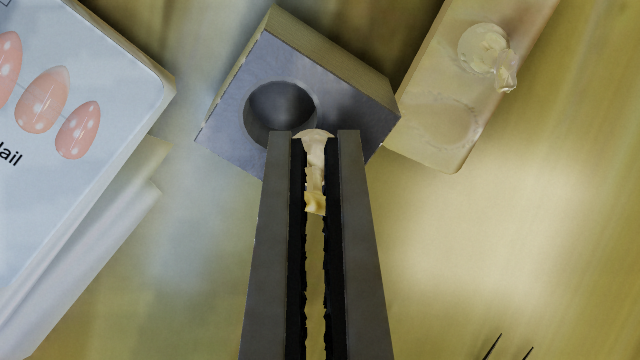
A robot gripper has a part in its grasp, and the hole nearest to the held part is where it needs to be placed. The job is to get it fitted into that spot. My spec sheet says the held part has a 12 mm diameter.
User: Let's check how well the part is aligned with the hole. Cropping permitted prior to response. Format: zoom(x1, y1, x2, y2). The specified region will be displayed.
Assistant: zoom(160, 30, 390, 260)
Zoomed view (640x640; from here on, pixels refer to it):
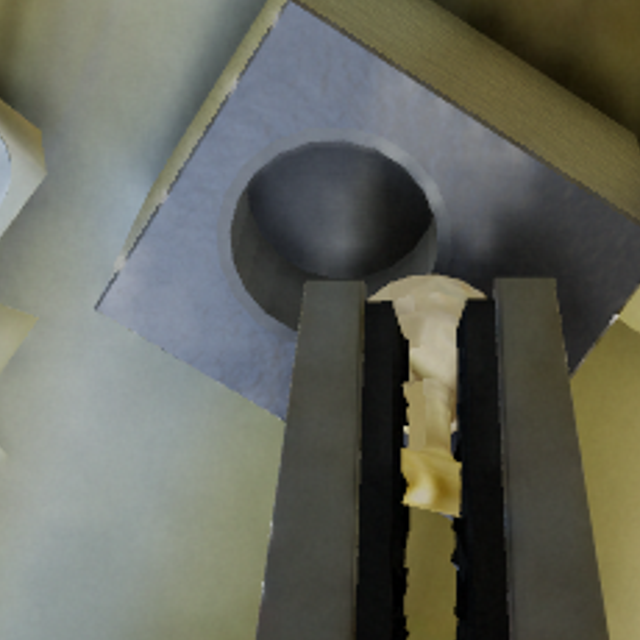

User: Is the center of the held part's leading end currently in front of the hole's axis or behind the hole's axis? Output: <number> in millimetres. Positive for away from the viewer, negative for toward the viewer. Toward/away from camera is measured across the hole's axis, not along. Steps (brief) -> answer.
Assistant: Leading end at (428, 346), hole at (334, 241)
Gap along the axis ≈ 0.8 mm
Pushed straight in, it lands at (428, 342)
Its miss has a component of 93.0 px away from the viewer
Scale that way ≈ 12.45 px/mm
Offset = 93.0 / 12.45 = 7.5 mm
Answer: 7.5

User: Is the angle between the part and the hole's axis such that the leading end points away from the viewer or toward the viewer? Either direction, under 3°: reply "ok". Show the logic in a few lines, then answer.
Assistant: Leading end at (428, 346)
20 mm back along its center line: (429, 477)
If it were straight, that would be at (427, 454)
The difference has a component of 23.8 px away from the viewer
At about 13.56 px/mm, that's 23.8 / 13.56 = 1.8 mm
Its back end leans asin(1.8 / 20) = 5° that way, so its leading end points toward the viewer
Answer: Toward

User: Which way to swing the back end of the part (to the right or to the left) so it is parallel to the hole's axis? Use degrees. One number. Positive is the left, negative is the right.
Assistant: 1

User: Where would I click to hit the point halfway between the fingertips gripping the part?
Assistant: (429, 408)

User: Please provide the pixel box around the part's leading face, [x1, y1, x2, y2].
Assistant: [349, 274, 507, 415]

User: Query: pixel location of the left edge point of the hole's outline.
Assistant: (229, 232)

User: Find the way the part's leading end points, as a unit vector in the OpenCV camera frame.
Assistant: [-0.01, -0.48, 0.88]

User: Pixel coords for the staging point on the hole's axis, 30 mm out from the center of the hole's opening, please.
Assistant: (309, 395)

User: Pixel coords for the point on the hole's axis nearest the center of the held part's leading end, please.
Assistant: (333, 244)
